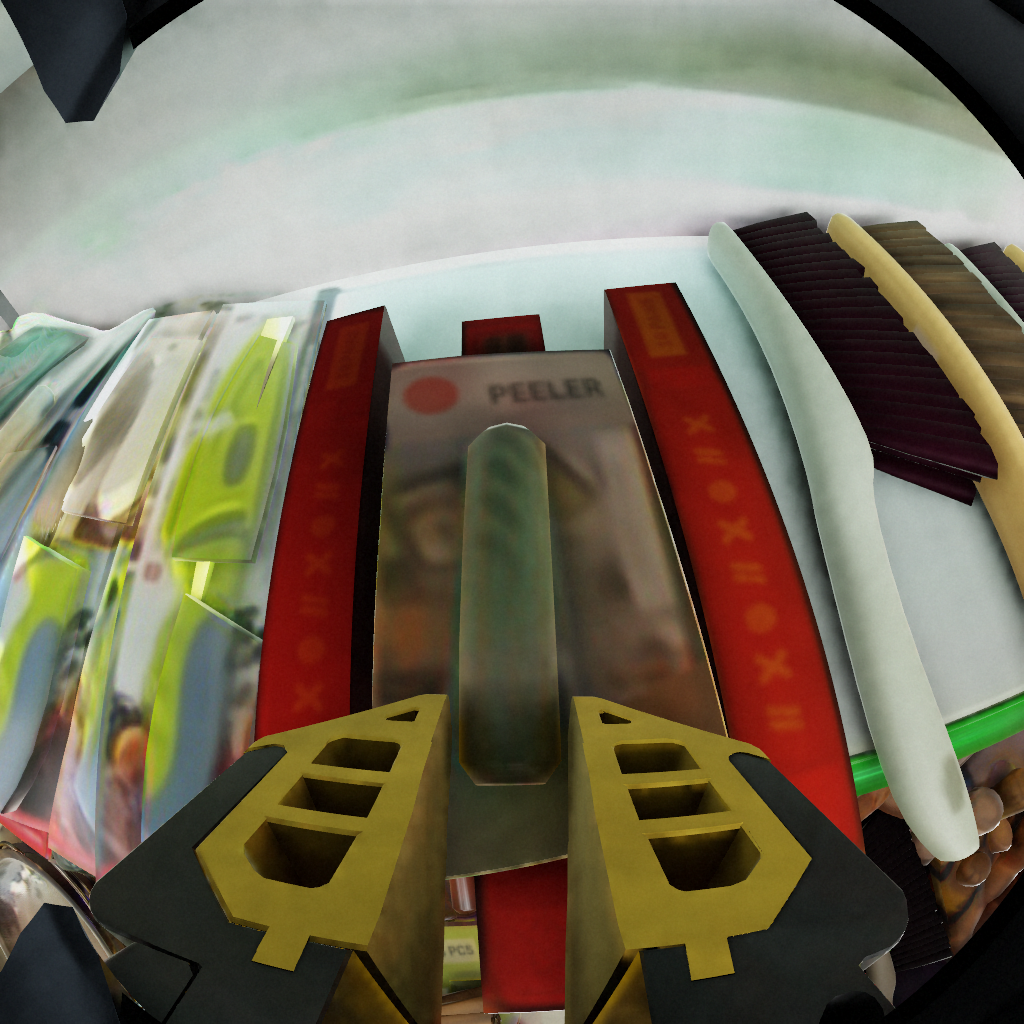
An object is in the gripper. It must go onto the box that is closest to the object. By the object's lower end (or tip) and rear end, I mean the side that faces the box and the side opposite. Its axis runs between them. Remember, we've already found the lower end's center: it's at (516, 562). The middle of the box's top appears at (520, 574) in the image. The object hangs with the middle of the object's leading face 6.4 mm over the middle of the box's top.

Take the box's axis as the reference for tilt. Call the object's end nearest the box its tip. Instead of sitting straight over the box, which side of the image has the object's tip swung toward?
Left
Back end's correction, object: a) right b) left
b
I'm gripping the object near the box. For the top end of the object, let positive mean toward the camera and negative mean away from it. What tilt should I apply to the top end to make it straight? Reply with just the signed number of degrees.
-1.8
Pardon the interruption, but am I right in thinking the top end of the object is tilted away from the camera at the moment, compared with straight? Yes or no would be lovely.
No
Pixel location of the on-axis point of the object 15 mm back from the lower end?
(517, 530)
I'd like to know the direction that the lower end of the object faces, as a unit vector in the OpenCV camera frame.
[0.00, 0.53, 0.85]
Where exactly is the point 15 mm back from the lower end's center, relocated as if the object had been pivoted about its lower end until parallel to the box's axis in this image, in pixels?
(508, 530)
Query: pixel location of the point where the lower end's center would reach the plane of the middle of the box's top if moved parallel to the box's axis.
(519, 574)
